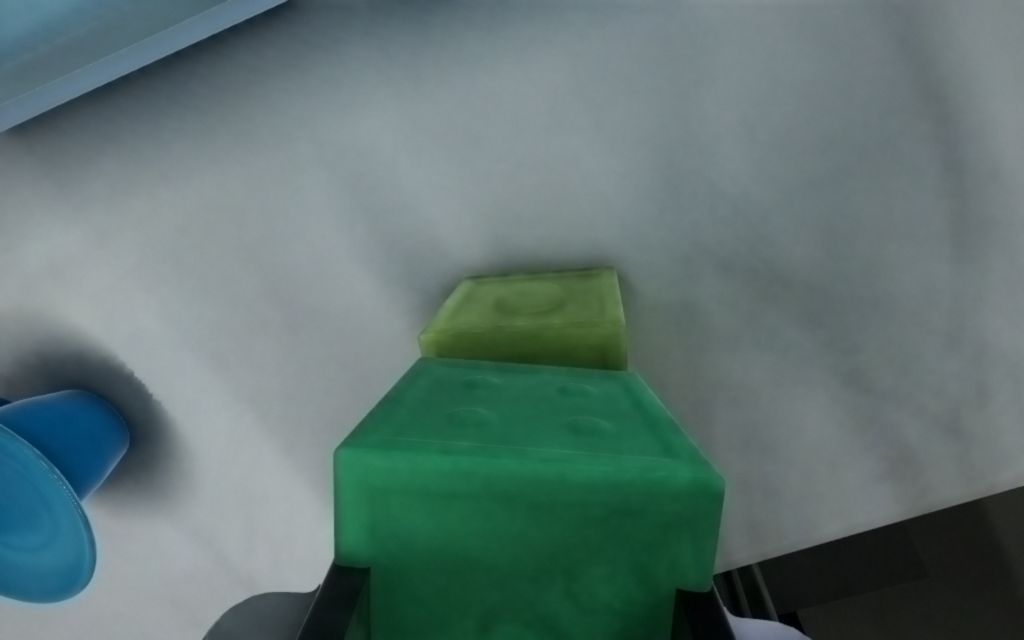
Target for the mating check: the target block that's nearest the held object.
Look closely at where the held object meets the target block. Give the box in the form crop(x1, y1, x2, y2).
crop(260, 70, 830, 640)
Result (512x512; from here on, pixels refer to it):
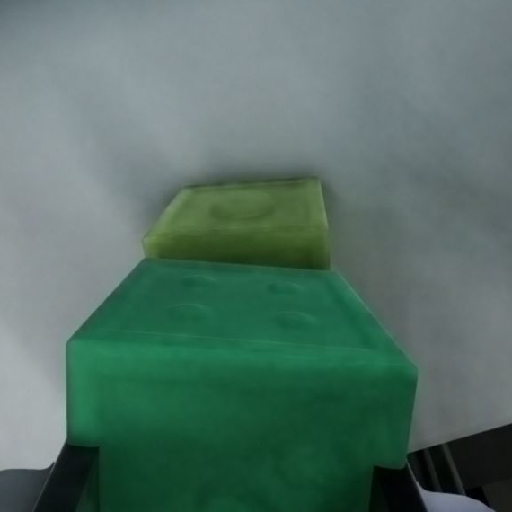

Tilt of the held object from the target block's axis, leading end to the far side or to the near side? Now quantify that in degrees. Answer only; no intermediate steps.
far side, 13°

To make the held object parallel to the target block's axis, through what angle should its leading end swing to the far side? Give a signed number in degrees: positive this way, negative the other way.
-13

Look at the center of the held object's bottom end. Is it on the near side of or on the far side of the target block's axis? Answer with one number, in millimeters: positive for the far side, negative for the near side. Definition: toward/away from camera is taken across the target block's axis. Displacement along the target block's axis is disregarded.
5.1

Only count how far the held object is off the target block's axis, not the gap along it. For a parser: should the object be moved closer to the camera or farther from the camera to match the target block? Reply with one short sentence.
It should be moved closer to the camera.

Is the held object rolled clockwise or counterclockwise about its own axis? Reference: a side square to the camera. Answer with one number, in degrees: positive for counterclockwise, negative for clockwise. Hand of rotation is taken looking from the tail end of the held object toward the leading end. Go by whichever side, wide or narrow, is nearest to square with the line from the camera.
-3

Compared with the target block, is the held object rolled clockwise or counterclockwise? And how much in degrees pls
clockwise, 10°

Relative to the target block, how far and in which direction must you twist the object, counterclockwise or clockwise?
Twist it 10° counterclockwise.

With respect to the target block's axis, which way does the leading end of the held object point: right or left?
left

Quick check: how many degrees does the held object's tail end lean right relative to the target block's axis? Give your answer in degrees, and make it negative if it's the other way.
4
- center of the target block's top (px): (240, 315)
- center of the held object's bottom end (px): (235, 355)
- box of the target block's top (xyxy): [138, 228, 334, 386]
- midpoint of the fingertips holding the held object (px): (233, 386)
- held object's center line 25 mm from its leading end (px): (234, 407)

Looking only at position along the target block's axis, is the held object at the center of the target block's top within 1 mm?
no
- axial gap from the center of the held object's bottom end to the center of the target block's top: 12.2 mm
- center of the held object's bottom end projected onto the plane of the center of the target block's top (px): (240, 329)
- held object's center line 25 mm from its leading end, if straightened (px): (221, 426)
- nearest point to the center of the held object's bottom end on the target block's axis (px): (235, 340)
